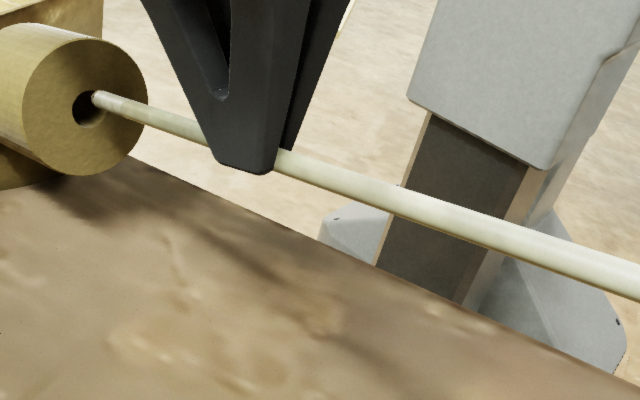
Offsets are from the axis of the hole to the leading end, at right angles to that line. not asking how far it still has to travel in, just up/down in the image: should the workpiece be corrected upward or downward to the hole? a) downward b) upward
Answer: a
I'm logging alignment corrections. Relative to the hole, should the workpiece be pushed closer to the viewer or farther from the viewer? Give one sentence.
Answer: It should be pushed farther from the viewer.
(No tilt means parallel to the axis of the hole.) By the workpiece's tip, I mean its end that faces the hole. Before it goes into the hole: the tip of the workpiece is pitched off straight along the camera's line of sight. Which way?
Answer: Away from the lens
